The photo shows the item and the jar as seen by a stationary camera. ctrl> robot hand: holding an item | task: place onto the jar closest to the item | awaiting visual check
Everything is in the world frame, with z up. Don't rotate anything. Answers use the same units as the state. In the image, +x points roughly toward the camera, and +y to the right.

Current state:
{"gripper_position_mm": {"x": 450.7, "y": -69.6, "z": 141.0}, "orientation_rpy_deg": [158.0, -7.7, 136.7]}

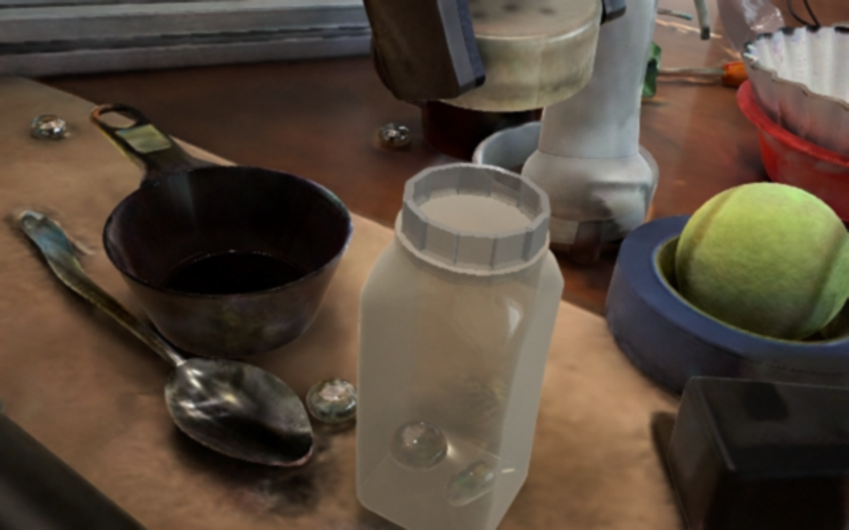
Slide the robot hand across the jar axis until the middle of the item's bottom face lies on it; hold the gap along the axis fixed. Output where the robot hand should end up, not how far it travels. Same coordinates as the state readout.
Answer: {"x": 452.4, "y": -70.3, "z": 141.0}
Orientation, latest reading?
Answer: [158.0, -7.7, 136.7]
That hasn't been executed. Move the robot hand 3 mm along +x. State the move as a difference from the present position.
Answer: {"x": 3.0, "y": 0.0, "z": 0.0}
